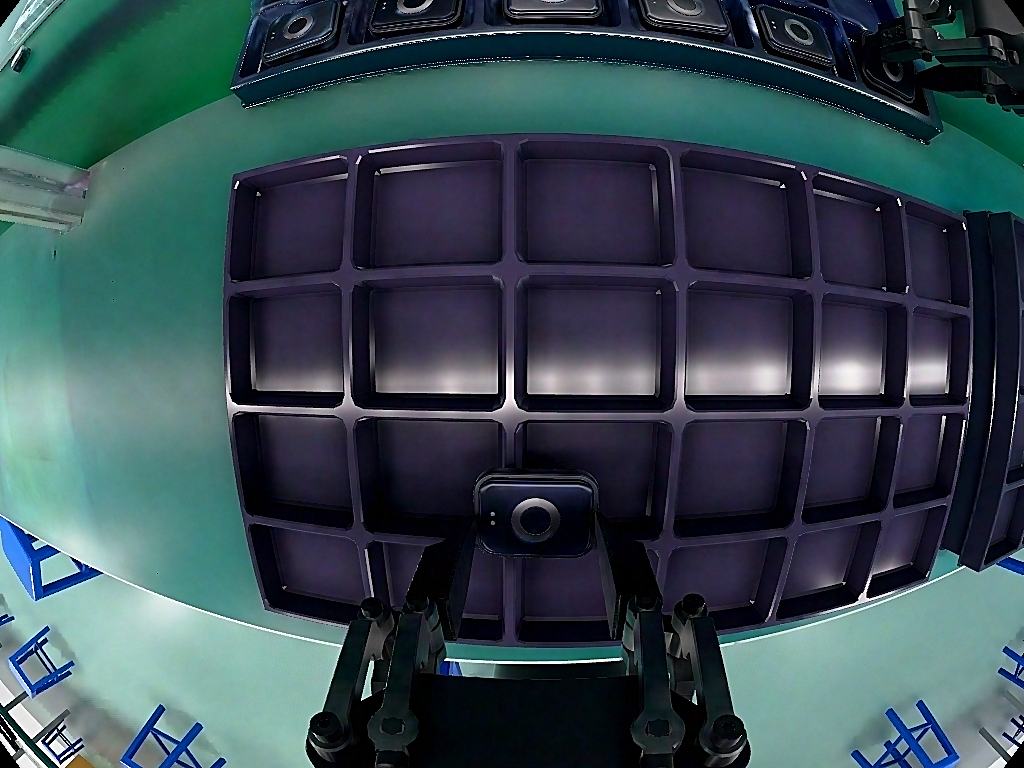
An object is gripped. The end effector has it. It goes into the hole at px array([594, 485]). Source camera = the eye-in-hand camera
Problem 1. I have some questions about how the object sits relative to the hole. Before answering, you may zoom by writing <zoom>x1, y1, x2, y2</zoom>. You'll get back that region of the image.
<zoom>270, 320, 690, 740</zoom>
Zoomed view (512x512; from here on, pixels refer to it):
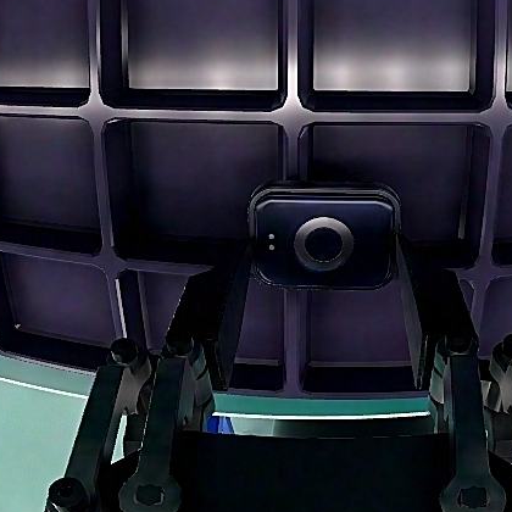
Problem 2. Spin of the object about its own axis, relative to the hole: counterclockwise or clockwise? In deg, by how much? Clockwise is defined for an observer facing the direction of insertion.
0.3° clockwise
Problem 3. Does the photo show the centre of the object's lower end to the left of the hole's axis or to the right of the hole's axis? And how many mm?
26.2 mm left
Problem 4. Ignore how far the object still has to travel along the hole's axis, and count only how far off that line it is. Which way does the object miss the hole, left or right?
left
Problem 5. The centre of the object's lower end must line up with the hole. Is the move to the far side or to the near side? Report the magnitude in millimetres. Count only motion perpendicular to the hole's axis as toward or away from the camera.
6.0 mm to the near side
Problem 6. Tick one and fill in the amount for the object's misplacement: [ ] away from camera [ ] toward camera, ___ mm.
Away from camera, 6.0 mm
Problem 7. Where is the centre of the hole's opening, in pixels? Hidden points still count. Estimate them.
(394, 201)
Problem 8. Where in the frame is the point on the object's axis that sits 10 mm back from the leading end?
(323, 243)
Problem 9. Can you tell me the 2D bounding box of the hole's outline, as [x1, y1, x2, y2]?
[298, 122, 493, 271]
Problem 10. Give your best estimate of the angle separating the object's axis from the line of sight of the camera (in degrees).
23.3
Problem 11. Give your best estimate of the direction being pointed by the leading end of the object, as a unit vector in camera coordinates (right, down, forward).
[0.07, -0.11, 0.99]
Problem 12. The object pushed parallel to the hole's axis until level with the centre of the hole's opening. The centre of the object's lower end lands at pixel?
(324, 229)
